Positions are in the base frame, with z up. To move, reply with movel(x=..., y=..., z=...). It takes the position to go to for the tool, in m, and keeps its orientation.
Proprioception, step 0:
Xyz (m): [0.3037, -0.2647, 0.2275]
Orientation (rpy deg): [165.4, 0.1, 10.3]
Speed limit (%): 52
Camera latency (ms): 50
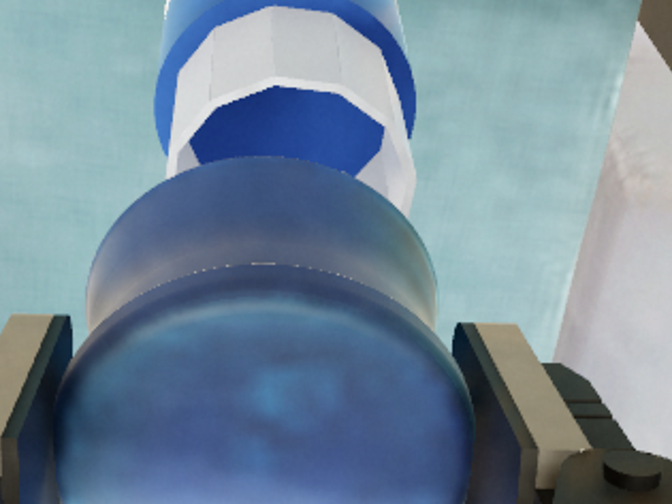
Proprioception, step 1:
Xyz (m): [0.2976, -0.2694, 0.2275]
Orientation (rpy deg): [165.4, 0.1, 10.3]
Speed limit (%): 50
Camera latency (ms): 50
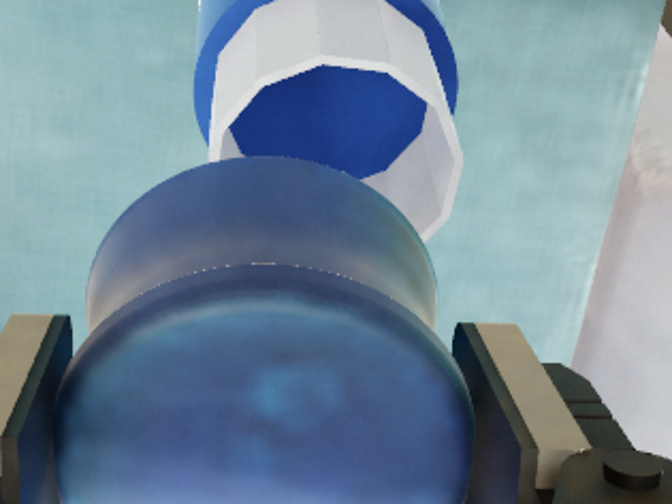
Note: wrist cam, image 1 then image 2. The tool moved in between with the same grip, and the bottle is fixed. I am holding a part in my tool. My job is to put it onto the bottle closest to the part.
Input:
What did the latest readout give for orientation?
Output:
[165.4, 0.1, 10.3]
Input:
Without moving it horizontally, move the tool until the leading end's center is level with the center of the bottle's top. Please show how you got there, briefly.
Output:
Now at [0.2976, -0.2694, 0.2275]
Move by [0.0000, 0.0000, -0.0341]
x: 0.2976 + 0.0000 = 0.2976
y: -0.2694 + 0.0000 = -0.2694
z: 0.2275 - 0.0341 = 0.1934
Answer: movel(x=0.2976, y=-0.2694, z=0.1934)
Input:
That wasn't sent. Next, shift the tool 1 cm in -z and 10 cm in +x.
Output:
movel(x=0.3976, y=-0.2694, z=0.2175)
